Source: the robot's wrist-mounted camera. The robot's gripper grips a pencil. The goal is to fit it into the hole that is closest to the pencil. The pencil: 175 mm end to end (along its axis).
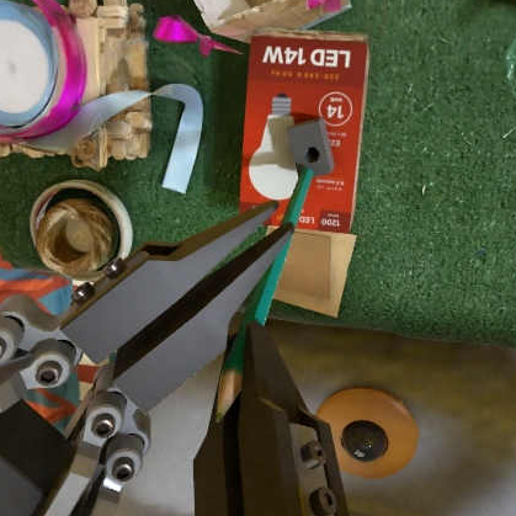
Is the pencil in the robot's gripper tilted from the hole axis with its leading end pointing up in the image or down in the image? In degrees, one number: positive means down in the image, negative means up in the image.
-10
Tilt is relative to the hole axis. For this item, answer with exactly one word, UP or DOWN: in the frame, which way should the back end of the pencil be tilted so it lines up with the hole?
UP
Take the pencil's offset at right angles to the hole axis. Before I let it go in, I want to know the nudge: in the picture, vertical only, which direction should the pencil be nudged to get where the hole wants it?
Up
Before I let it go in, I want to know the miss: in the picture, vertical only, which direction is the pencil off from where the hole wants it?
Down
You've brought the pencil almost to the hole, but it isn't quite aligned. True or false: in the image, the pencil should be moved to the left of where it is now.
False
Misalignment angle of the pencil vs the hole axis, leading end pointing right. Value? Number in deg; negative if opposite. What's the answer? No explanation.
0
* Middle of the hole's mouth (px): (311, 154)
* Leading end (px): (307, 173)
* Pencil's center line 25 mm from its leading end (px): (300, 190)
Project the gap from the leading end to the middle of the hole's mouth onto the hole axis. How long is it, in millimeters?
Can't tell exactly when looking along the axis: roughly 0 to 14 mm. A look from the side would settle it.
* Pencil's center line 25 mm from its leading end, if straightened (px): (300, 181)
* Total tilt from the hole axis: 10°
